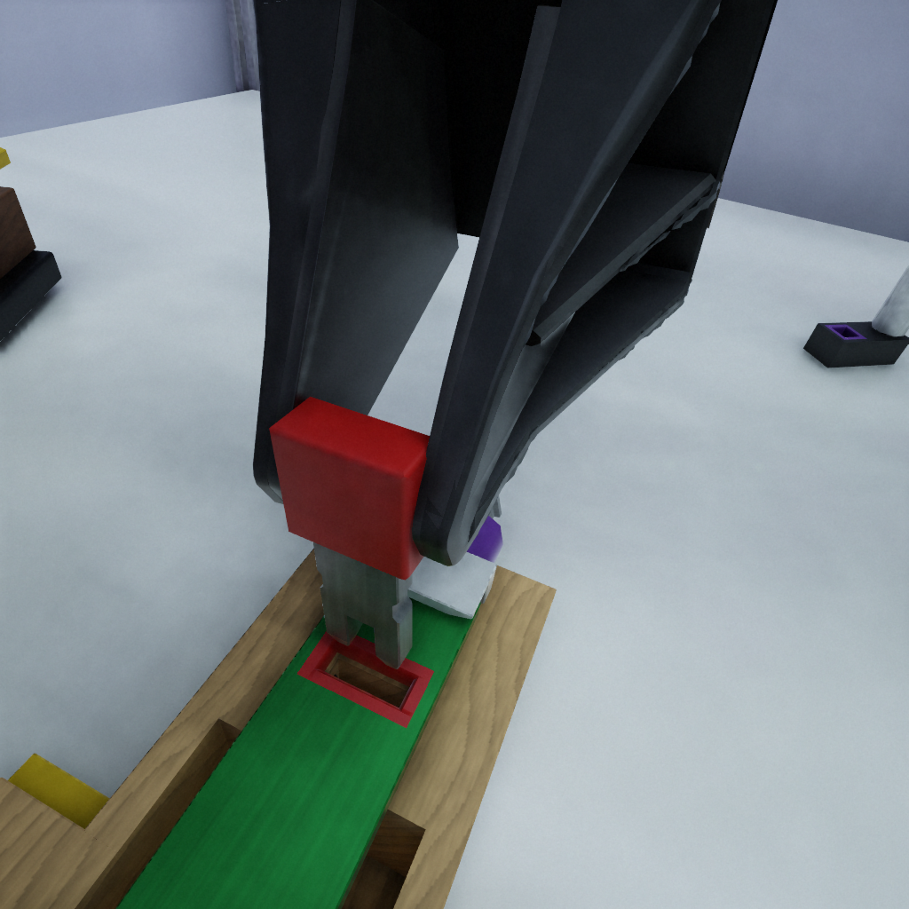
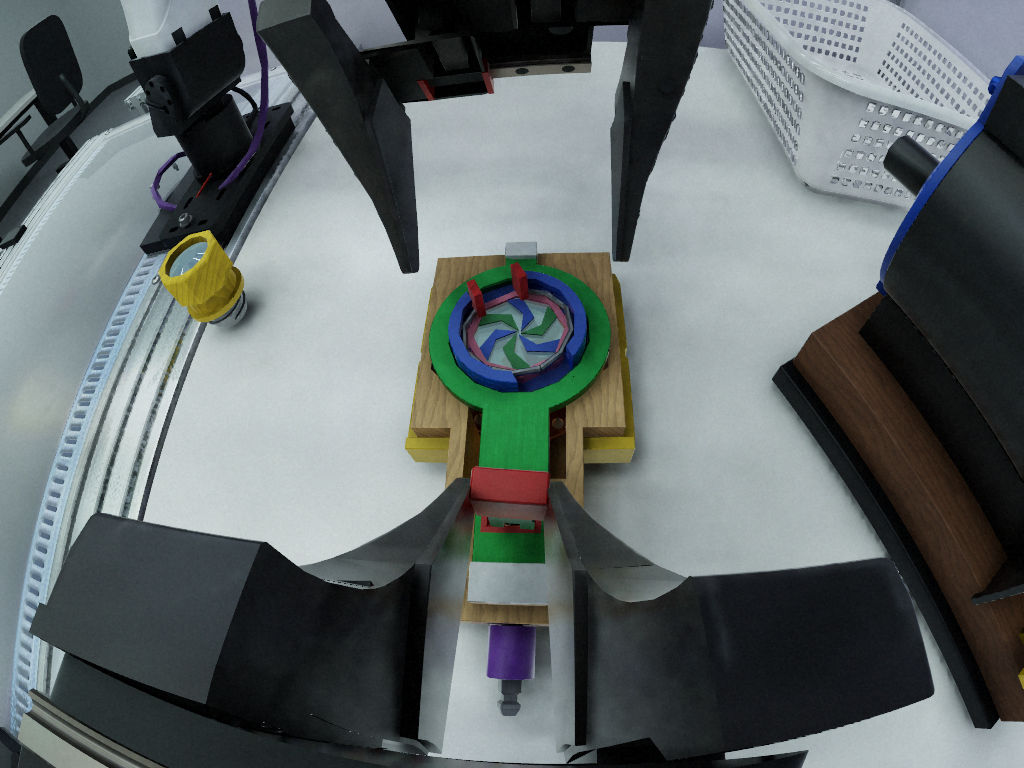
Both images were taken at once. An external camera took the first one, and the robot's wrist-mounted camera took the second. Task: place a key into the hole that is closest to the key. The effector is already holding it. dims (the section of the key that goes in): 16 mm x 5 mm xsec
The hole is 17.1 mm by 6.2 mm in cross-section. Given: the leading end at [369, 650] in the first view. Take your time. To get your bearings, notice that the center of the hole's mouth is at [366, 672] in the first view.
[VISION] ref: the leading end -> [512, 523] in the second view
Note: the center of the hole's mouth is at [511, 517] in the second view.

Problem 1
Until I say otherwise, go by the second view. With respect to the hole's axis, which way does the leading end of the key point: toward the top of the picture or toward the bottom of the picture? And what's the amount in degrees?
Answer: 2° up
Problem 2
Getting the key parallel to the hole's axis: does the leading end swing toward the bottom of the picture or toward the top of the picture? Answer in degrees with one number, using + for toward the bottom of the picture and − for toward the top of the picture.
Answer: +2
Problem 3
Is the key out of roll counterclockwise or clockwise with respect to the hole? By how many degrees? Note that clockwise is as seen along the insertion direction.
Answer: 3° clockwise
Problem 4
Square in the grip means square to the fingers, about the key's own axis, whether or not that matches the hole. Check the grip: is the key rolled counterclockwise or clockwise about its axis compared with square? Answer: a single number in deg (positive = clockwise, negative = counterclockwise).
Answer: +2
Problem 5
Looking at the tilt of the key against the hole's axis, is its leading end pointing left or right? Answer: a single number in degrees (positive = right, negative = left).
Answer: -4
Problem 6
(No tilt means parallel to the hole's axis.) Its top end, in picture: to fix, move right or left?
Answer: left
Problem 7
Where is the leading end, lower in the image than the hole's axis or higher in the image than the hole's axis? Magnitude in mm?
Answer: 3 mm lower
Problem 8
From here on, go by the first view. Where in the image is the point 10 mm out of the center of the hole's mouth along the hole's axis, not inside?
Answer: [367, 645]
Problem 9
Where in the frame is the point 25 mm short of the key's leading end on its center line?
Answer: [363, 564]
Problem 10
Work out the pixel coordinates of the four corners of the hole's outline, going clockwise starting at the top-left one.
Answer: [336, 639], [415, 677], [399, 707], [317, 667]
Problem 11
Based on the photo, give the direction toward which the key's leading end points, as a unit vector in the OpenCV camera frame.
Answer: [-0.05, 0.78, 0.62]
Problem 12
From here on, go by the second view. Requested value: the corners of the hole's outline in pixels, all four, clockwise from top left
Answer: [488, 509], [534, 509], [534, 526], [487, 525]
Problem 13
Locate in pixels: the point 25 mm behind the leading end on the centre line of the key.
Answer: [511, 508]
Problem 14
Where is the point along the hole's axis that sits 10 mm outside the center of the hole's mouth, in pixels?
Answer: [508, 510]
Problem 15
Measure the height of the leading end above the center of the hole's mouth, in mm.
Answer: 3
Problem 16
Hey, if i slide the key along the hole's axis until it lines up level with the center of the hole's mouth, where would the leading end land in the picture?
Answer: [513, 525]
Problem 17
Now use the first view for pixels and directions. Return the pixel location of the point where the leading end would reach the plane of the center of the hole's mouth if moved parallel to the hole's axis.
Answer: [369, 657]
